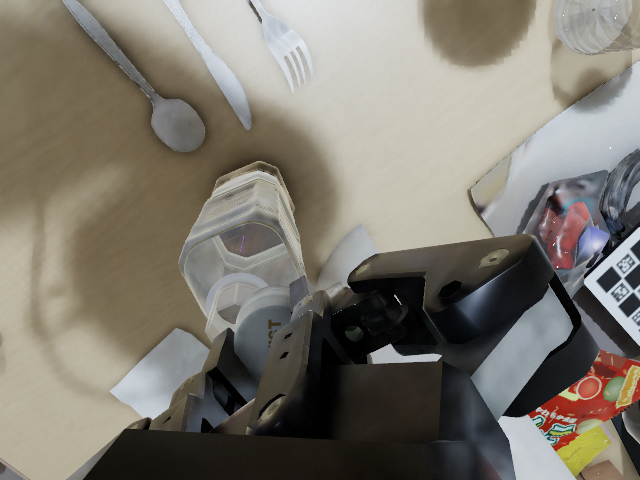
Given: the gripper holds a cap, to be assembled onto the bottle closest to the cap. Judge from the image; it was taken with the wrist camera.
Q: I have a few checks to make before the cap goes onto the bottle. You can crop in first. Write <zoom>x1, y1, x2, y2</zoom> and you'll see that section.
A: <zoom>140, 200, 370, 430</zoom>
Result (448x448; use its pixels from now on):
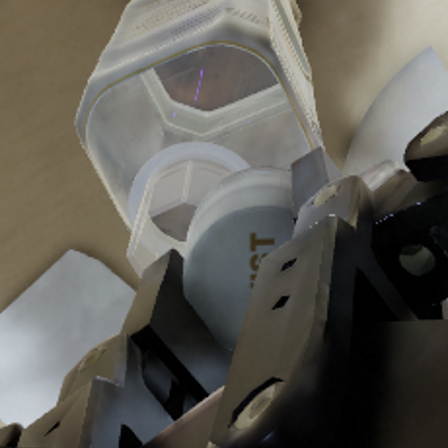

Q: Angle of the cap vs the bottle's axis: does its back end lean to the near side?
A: yes

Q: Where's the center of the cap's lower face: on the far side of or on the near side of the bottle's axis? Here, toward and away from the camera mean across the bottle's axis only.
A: near side

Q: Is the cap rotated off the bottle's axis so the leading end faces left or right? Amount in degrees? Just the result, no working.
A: 1.0° right
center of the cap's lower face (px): (262, 240)
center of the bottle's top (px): (189, 252)
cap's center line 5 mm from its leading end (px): (262, 249)
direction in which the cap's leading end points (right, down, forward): [-0.10, -0.16, 0.98]
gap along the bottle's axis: 6 mm
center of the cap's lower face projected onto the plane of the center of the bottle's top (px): (262, 226)
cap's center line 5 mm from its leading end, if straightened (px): (262, 253)
